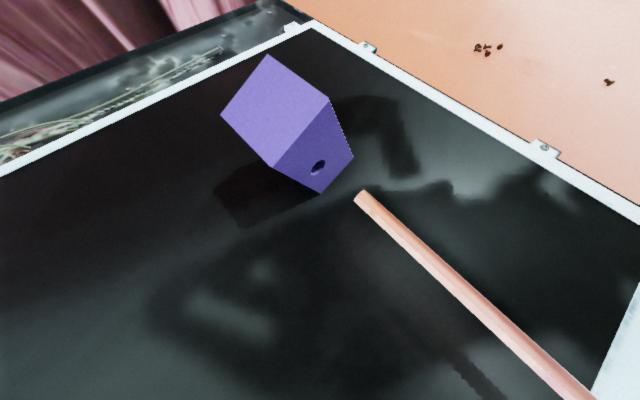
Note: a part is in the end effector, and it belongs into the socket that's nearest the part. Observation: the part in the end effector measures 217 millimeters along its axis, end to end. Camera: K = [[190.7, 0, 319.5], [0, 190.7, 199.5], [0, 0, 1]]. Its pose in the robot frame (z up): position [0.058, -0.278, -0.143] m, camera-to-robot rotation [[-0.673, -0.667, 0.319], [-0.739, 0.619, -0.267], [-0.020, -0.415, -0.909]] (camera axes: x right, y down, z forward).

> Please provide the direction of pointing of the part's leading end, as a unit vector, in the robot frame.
[1.00, -0.02, -0.01]
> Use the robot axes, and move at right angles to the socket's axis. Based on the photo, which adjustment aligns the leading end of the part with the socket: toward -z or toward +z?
+z
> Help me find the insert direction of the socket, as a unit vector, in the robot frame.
[1.00, 0.00, 0.00]
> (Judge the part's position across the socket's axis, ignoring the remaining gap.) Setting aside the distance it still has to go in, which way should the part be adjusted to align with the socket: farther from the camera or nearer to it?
Nearer
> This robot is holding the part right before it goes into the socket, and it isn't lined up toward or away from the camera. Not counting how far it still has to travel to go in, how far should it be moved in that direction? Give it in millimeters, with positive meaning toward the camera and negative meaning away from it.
+2.9 mm
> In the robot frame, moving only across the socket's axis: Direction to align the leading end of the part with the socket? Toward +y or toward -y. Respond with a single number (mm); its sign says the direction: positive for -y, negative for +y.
-3.8
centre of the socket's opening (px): (318, 167)
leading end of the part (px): (358, 195)
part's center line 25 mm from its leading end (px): (411, 243)
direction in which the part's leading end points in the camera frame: [-0.66, -0.68, 0.34]
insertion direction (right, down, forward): [-0.67, -0.67, 0.32]
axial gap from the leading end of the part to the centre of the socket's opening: 19.3 mm
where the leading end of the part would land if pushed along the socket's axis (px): (324, 164)
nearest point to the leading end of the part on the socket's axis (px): (352, 199)
